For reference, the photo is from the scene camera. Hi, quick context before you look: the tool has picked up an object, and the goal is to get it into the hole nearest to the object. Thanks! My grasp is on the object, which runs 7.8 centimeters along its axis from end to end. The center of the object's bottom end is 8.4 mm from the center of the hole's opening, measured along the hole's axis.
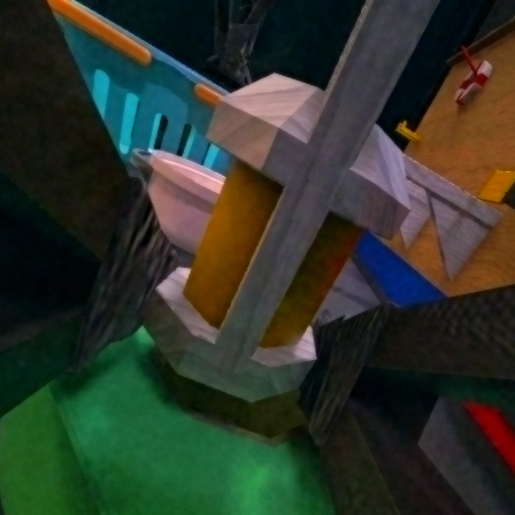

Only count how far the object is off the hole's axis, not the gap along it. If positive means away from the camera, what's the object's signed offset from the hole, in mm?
-6.8 mm
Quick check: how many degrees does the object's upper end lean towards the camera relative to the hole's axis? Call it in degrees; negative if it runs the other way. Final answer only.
-1
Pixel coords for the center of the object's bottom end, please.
(228, 343)
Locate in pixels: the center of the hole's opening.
(244, 369)
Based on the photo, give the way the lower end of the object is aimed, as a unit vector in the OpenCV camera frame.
[-0.45, 0.80, 0.40]
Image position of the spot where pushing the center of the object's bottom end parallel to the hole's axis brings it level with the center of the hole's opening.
(214, 374)
